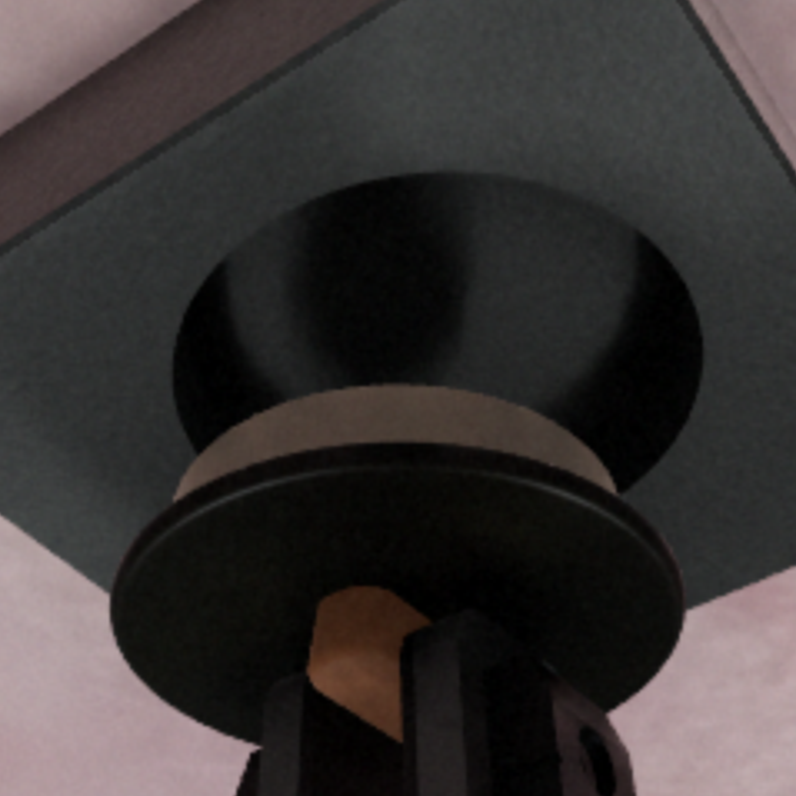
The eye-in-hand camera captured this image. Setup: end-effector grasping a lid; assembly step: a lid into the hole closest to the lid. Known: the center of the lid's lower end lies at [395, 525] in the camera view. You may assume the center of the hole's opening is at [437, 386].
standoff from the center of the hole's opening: 15 mm
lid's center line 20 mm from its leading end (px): [398, 693]
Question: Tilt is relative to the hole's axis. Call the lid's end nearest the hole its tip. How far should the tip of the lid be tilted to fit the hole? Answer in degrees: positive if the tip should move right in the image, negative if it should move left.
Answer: -1.6°
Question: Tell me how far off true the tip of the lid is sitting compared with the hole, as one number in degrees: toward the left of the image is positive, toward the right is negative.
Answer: -1.6°
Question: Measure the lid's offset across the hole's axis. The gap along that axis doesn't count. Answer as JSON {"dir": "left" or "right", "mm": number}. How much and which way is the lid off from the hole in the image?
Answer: {"dir": "left", "mm": 6}
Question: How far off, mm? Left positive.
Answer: 6 mm
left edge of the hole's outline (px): [175, 403]
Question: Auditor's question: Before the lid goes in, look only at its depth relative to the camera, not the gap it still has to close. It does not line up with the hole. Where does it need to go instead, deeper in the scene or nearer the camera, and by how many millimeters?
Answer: Nearer the camera, 7 mm
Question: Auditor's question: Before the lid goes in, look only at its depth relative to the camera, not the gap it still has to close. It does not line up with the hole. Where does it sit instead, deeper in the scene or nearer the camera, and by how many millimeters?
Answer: Deeper in the scene, 7 mm
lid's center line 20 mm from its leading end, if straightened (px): [403, 684]
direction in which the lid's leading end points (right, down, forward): [0.00, -0.70, 0.71]
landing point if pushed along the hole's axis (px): [390, 429]
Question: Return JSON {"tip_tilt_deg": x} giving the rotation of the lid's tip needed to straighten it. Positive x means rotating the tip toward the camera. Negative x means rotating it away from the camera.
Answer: {"tip_tilt_deg": -5.0}
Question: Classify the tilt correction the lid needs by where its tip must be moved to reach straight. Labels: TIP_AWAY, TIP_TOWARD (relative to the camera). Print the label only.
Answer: TIP_AWAY
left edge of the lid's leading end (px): [175, 534]
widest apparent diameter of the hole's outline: 531 px
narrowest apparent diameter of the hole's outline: 381 px
